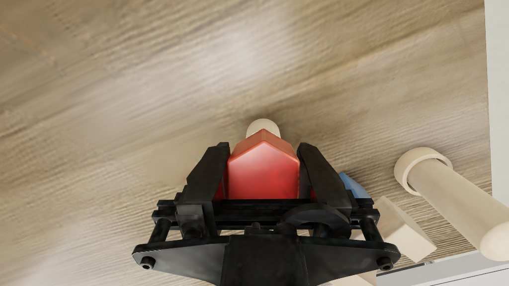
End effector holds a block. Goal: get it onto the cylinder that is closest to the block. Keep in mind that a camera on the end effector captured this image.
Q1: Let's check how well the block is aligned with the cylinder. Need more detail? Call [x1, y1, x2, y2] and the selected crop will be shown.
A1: [210, 90, 340, 220]
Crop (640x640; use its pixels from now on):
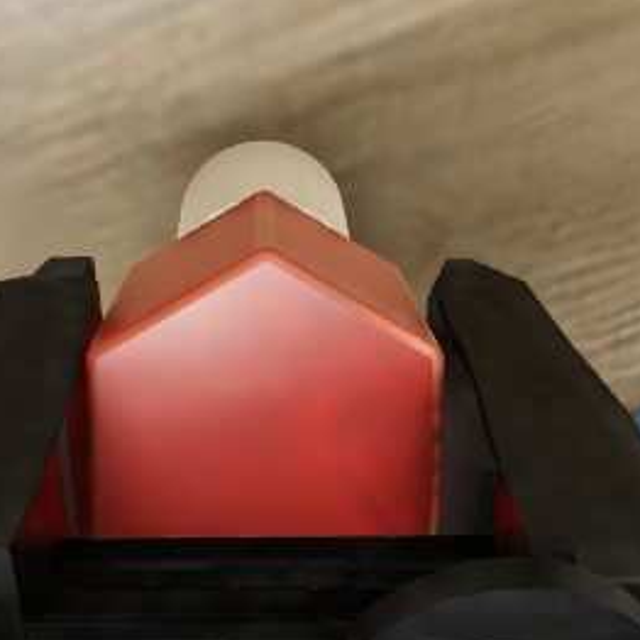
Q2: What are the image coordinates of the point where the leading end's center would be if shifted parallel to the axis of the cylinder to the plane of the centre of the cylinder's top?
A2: (262, 295)
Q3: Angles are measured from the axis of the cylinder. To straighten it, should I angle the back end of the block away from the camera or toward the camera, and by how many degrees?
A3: Away from the camera, 10 degrees
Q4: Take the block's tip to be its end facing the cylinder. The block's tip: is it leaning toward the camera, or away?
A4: away
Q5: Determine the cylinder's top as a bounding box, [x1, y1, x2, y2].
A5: [170, 200, 357, 368]
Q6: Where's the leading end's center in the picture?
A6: (263, 345)
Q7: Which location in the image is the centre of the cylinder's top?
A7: (263, 286)
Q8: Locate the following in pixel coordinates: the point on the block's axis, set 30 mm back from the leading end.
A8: (265, 419)
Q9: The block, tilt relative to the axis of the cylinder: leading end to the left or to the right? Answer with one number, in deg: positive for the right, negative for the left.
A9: 0
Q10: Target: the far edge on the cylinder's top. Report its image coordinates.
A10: (265, 370)
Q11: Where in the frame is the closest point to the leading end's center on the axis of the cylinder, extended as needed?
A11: (264, 335)
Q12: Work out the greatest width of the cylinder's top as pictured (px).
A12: 187 px
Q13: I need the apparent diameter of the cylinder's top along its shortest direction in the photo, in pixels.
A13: 169 px
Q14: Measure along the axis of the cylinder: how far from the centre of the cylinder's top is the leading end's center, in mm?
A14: 17 mm
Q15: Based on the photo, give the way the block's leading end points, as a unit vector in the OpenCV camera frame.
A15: [0.03, -0.22, 0.98]
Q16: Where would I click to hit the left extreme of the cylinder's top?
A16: (169, 288)
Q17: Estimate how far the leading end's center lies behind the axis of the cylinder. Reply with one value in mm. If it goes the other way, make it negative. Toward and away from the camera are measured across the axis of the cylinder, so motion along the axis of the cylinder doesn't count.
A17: 2
